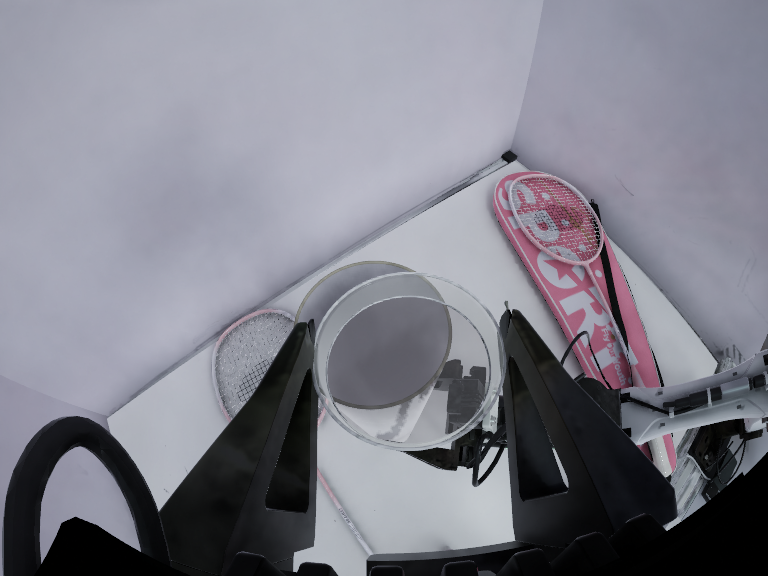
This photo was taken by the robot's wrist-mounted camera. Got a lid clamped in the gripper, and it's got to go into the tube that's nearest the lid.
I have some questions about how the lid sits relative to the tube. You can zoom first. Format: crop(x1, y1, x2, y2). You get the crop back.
crop(170, 120, 590, 540)
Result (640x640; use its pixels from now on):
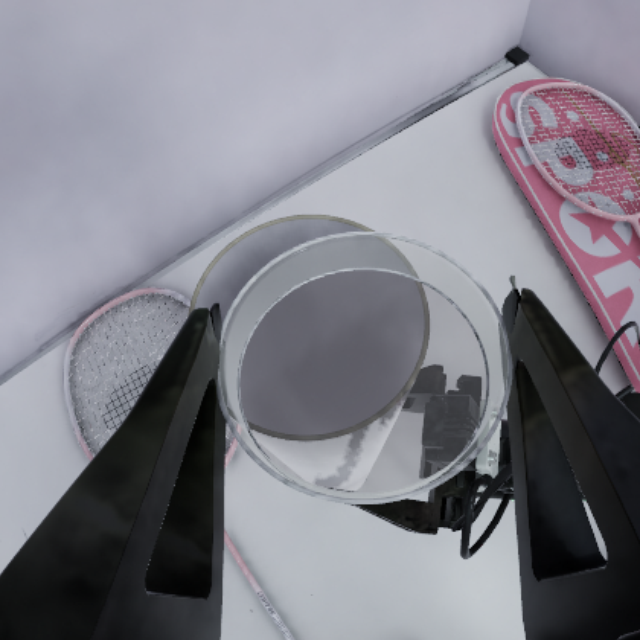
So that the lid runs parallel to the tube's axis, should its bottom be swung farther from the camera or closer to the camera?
Farther
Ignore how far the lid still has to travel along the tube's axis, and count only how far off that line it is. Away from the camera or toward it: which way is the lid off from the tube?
toward
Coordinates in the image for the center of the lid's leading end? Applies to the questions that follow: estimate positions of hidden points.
(363,374)
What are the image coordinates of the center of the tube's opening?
(306,317)
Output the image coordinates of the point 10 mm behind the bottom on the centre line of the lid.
(363,357)
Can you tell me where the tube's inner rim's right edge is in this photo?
(423,305)
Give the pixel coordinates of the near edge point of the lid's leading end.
(378,500)
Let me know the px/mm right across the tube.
3.8
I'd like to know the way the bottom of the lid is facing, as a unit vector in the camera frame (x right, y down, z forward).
[0.06, 0.58, 0.81]
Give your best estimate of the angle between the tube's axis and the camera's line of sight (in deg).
23
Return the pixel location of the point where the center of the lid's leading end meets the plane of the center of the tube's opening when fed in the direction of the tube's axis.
(362,379)
